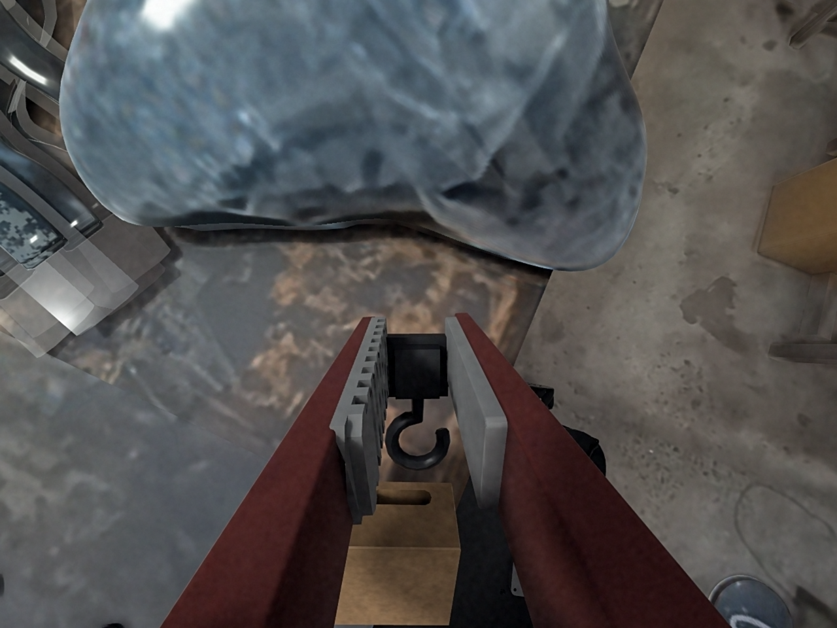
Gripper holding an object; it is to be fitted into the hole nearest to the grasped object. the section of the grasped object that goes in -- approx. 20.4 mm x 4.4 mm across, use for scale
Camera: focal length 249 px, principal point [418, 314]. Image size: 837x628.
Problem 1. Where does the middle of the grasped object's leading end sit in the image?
[417, 469]
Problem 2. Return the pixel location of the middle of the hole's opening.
[401, 497]
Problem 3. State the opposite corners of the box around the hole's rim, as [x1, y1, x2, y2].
[371, 489, 431, 505]
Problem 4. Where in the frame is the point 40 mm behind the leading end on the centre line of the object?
[417, 347]
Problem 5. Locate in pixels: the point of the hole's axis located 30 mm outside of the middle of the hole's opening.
[403, 430]
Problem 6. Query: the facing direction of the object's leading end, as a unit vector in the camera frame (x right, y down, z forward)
[0.00, 0.99, 0.17]
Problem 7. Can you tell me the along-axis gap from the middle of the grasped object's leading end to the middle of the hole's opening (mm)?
17 mm
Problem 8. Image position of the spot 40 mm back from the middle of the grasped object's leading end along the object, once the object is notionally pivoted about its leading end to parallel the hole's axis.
[423, 357]
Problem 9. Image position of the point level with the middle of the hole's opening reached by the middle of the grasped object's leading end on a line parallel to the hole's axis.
[415, 506]
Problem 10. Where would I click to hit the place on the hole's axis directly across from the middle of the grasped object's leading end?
[402, 460]
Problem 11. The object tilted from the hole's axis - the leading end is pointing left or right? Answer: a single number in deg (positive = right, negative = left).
2
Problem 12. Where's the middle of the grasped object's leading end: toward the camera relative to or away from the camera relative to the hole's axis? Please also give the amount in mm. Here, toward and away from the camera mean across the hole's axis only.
toward, 3 mm
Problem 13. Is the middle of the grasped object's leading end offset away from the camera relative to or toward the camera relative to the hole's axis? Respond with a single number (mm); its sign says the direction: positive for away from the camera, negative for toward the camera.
-3
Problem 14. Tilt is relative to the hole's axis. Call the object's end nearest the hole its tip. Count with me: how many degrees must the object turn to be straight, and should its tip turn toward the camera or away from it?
10 degrees, away from the camera.
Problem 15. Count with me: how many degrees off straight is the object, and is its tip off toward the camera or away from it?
10 degrees, toward the camera.
